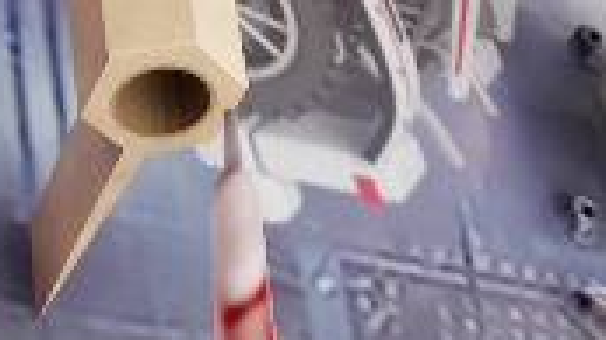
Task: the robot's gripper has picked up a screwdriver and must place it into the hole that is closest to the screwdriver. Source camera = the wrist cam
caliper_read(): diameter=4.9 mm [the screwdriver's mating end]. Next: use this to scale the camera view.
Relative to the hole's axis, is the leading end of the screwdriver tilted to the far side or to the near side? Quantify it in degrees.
Far side, 4°

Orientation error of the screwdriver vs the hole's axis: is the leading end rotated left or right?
Right

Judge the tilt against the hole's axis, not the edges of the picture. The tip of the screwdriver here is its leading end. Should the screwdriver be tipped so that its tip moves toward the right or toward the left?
Its tip should move toward the left.
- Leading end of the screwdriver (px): (229, 111)
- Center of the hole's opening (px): (163, 102)
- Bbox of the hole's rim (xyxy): [115, 68, 210, 134]
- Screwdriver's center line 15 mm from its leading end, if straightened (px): (247, 225)
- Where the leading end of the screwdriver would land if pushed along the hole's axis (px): (227, 95)
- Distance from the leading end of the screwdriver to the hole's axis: 7 mm
